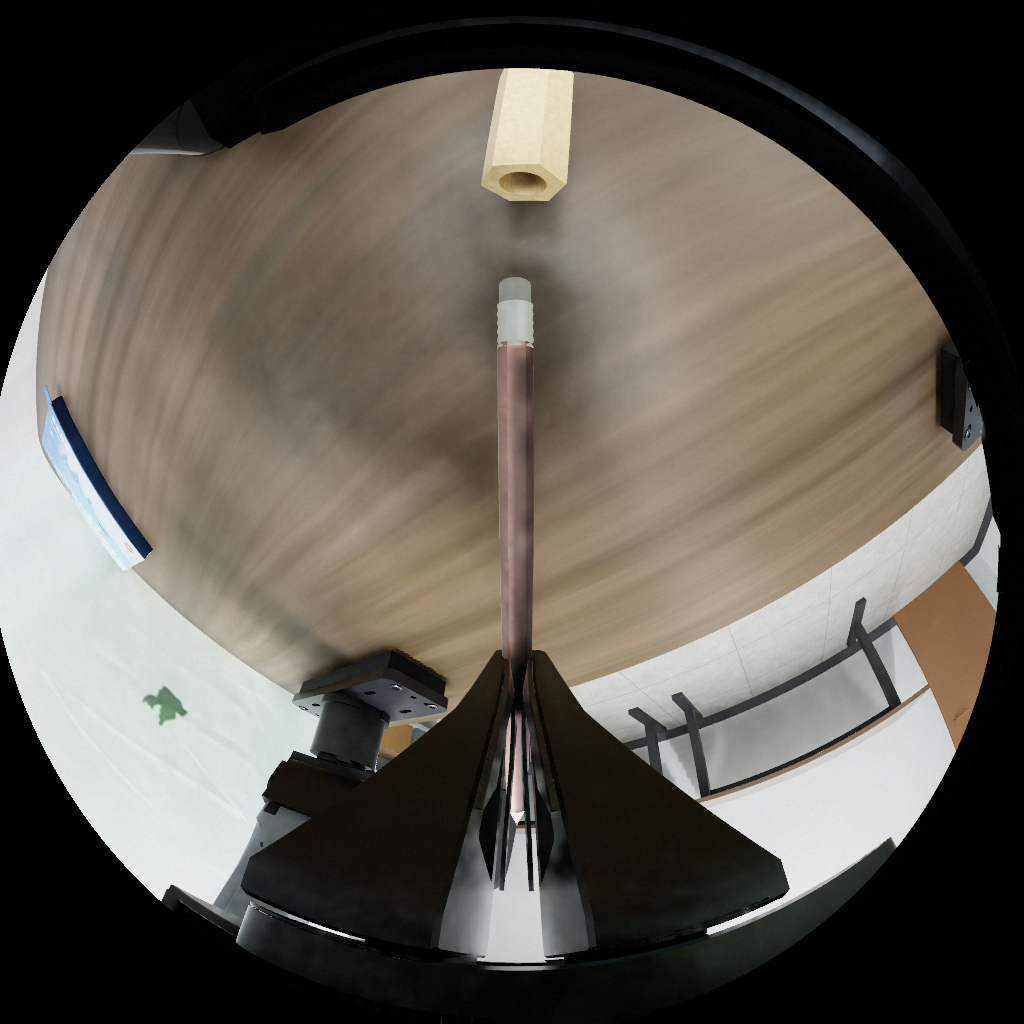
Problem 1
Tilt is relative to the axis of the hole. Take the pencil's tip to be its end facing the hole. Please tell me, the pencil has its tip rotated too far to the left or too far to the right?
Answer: Too far to the left.
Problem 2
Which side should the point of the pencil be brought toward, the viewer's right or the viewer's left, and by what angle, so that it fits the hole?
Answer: The viewer's right, 5°
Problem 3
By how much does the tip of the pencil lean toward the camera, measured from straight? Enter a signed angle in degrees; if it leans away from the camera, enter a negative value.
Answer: -5°
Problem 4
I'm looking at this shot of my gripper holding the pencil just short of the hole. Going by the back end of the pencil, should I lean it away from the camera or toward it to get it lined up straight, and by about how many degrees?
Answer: Away from the camera, 5°
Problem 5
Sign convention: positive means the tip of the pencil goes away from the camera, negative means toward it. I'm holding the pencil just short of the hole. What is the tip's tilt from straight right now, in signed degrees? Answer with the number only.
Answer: 5
